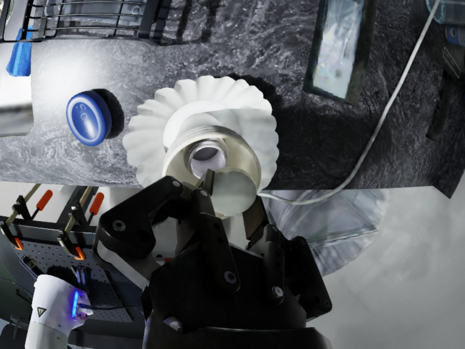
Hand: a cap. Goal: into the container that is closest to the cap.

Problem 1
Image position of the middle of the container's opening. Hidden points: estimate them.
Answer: (213, 182)
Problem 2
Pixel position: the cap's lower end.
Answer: (229, 189)
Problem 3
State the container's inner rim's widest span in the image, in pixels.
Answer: 94 px
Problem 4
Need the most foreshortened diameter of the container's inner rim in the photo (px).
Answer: 79 px
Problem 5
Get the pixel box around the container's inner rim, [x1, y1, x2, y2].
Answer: [165, 137, 257, 218]
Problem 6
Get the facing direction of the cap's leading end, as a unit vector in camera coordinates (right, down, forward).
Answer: [-0.02, -0.50, 0.87]
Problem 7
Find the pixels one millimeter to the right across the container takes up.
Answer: 1.2
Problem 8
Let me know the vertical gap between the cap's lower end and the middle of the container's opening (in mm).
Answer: 6.6 mm
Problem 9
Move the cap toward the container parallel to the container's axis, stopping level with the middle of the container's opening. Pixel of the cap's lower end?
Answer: (228, 185)
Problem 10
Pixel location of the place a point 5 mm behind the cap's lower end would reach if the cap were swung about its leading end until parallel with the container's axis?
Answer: (231, 193)
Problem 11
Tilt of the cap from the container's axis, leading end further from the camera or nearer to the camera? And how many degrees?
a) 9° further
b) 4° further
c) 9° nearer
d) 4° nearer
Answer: b
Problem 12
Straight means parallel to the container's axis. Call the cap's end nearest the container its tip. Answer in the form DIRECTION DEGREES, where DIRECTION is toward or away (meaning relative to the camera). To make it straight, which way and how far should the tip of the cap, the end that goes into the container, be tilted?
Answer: toward 4
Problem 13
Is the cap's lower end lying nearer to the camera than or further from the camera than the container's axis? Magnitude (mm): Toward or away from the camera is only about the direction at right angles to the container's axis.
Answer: Further, 7.2 mm
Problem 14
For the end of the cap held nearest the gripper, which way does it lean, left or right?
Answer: left
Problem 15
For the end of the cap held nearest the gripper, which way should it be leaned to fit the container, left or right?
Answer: right
